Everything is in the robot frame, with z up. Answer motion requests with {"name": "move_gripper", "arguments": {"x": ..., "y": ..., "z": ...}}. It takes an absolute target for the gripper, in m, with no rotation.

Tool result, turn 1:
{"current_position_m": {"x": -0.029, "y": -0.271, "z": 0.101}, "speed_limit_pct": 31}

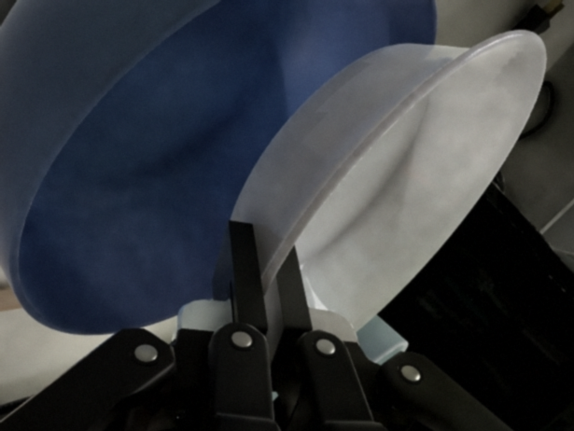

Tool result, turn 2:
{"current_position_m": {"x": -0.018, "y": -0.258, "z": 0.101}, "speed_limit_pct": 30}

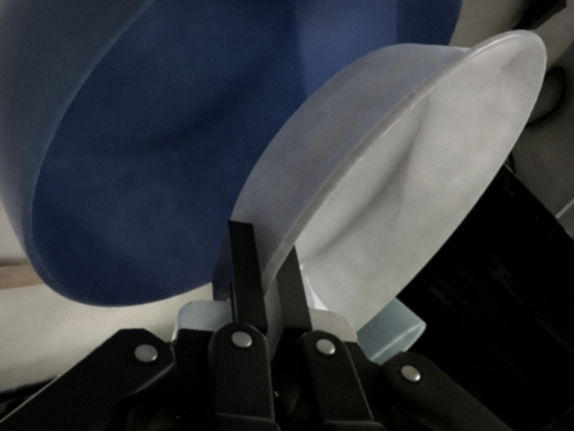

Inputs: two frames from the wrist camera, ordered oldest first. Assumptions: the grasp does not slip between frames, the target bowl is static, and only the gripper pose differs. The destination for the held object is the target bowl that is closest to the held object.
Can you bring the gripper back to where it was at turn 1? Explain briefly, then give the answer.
Now at {"x": -0.018, "y": -0.258, "z": 0.101}
Move by {"x": -0.011, "y": -0.013, "z": 0.000}
x: -0.018 - 0.011 = -0.029
y: -0.258 - 0.013 = -0.271
z: 0.101 + 0.000 = 0.101
=> {"name": "move_gripper", "arguments": {"x": -0.029, "y": -0.271, "z": 0.101}}
